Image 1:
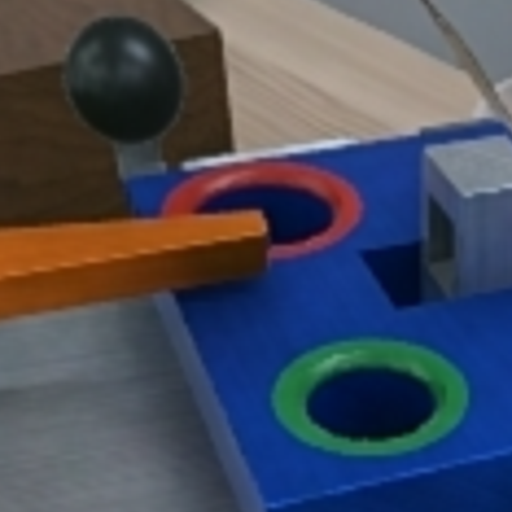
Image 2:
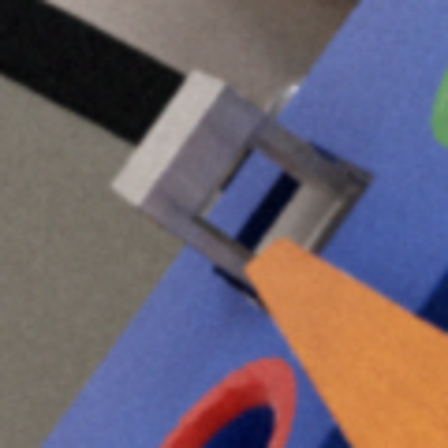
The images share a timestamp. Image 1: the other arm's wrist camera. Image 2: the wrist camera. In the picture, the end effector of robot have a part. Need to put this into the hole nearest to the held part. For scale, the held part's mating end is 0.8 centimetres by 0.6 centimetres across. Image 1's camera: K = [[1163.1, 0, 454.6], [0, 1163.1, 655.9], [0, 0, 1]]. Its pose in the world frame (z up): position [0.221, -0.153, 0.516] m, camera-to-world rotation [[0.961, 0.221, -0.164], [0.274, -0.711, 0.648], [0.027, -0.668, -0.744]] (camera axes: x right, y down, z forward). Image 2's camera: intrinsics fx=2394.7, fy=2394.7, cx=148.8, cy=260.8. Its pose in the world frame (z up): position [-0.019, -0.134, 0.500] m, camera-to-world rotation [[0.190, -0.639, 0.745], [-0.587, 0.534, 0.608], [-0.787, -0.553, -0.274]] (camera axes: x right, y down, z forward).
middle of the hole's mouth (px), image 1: (441, 245)
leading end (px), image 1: (265, 241)
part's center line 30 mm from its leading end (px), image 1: (63, 275)
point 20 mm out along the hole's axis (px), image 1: (317, 267)
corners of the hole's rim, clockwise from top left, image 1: (430, 196), (453, 226), (452, 294), (429, 263)
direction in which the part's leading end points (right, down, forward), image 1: [0.92, -0.26, 0.28]
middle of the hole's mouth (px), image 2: (268, 209)
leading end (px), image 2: (287, 282)
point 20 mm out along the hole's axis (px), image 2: (320, 243)
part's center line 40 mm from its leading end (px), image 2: (421, 372)
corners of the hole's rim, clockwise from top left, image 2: (254, 140), (337, 201), (283, 277), (199, 217)
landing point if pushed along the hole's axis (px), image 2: (221, 233)
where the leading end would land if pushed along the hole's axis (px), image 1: (430, 214)
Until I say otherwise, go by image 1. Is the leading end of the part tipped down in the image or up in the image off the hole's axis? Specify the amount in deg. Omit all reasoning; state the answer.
0 deg
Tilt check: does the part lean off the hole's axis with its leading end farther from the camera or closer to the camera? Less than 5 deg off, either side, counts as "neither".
neither
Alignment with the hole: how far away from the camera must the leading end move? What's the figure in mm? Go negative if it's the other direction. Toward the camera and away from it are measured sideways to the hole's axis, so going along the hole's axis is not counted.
-3.0
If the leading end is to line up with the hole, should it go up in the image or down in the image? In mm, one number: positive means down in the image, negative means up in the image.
4.8
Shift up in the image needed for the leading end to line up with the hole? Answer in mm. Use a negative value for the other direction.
-4.8
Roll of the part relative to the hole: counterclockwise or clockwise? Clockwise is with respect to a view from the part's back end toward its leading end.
clockwise
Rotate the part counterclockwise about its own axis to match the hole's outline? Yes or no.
yes
